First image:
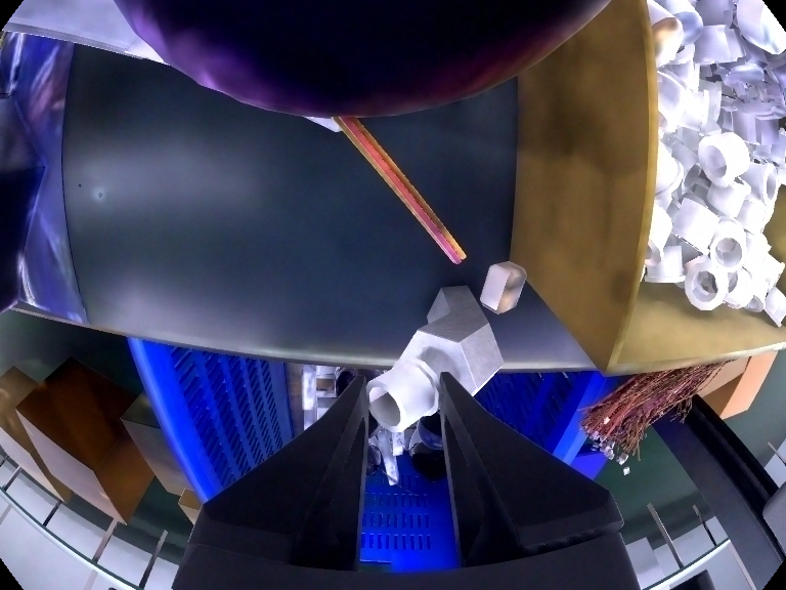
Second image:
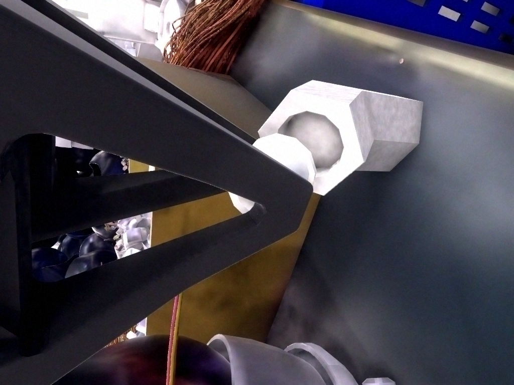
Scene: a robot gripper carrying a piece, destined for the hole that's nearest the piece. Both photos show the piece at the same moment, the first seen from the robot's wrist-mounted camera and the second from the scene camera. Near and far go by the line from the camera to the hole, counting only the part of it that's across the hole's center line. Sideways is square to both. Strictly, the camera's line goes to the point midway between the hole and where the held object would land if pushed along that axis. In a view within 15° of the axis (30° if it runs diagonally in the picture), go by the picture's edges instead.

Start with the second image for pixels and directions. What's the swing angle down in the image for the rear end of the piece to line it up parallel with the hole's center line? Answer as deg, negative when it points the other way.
+2
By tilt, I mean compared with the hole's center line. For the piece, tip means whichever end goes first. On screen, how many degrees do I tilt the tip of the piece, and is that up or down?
2°, up
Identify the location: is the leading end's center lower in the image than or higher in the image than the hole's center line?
lower
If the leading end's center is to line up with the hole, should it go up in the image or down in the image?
up
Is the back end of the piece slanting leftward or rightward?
It slants rightward.
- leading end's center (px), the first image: (417, 385)
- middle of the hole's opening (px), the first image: (434, 373)
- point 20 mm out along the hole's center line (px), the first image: (404, 394)
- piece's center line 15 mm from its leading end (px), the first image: (389, 404)
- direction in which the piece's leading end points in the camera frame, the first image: [0.70, -0.25, 0.67]
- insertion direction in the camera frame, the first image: [0.66, -0.21, 0.72]
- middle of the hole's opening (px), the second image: (308, 146)
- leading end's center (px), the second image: (279, 170)
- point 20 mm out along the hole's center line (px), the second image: (289, 166)
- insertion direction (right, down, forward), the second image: [0.42, -0.43, 0.80]
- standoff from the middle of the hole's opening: 17 mm
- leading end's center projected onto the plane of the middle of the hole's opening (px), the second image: (296, 153)
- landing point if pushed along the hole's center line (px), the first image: (442, 368)
